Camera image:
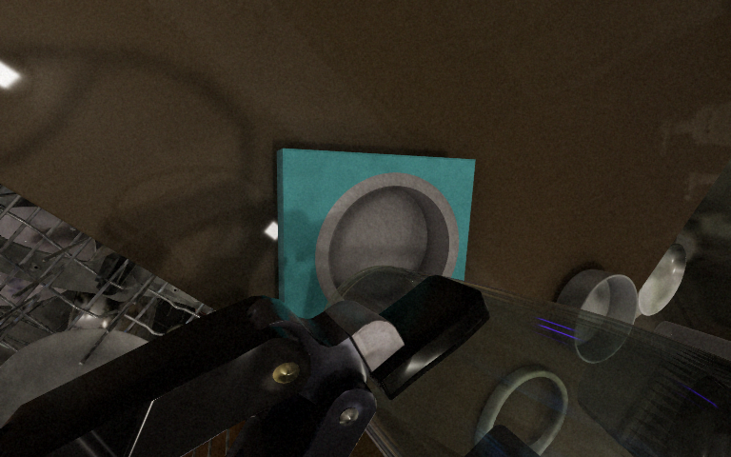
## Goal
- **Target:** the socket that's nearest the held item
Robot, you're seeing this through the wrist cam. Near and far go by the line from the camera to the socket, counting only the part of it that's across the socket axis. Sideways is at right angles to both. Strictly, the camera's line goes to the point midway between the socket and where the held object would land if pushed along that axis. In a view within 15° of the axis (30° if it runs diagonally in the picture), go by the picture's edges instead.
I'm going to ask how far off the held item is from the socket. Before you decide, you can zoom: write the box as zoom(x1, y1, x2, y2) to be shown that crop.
zoom(230, 10, 670, 450)
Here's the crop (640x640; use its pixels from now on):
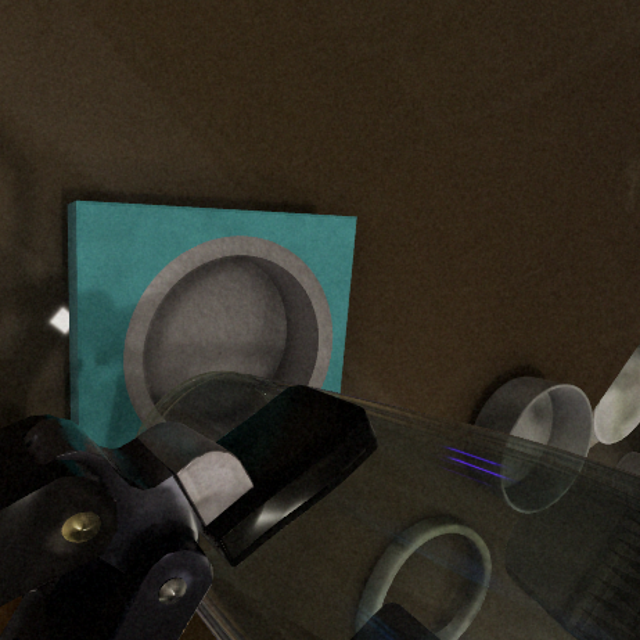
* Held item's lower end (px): (212, 464)
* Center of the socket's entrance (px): (237, 352)
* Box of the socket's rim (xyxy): [142, 255, 318, 443]
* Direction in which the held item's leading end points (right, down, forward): [-0.52, -0.06, 0.85]
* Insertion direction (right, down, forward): [-0.36, -0.18, 0.92]
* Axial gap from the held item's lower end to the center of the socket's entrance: 14.8 mm
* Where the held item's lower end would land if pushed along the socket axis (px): (196, 445)
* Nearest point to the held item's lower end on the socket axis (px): (256, 363)
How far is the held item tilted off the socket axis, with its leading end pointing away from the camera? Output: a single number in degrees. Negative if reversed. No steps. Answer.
-3
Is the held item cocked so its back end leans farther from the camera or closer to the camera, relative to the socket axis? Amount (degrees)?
3 deg farther
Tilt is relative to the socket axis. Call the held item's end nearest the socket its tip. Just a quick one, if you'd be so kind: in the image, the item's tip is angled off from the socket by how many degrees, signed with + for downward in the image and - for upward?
+11°
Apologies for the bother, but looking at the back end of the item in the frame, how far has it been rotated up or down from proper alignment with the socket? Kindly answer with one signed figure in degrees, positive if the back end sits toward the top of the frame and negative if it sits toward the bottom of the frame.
+11°
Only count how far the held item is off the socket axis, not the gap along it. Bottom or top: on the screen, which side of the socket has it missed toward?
bottom
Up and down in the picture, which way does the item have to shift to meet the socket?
Up
